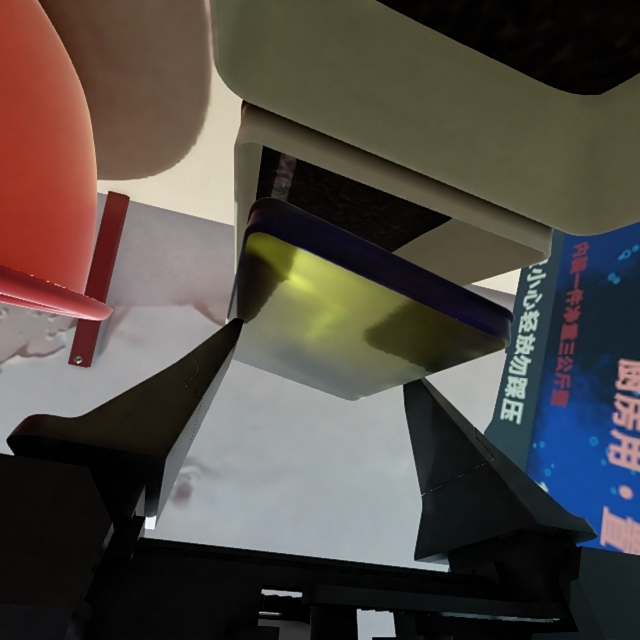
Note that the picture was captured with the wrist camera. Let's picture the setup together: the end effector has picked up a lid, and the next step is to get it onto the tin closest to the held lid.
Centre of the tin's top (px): [338, 270]
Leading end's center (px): [328, 330]
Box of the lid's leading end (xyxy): [222, 184, 526, 387]
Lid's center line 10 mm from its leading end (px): [323, 349]
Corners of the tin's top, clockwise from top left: [231, 127], [564, 256], [372, 314], [233, 276]
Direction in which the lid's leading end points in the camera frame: [0.24, -0.85, 0.47]
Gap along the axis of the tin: 24.1 mm
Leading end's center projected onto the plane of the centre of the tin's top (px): [338, 283]
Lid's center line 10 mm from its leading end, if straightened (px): [323, 351]

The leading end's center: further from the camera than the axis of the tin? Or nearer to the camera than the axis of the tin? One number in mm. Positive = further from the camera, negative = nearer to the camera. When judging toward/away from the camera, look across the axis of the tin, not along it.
18.7

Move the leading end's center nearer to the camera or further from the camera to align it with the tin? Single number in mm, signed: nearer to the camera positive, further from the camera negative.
18.7

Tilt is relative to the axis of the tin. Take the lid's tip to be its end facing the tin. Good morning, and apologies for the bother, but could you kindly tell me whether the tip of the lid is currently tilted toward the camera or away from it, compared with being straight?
Away

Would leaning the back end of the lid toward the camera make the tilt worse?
Yes

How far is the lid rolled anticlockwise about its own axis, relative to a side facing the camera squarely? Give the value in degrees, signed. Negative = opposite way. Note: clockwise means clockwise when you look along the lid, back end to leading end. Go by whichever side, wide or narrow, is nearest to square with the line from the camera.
-15

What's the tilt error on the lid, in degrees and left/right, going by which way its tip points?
3° right

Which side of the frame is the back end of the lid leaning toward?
Left

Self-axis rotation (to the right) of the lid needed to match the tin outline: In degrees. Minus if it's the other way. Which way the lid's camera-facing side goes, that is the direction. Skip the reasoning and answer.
-1
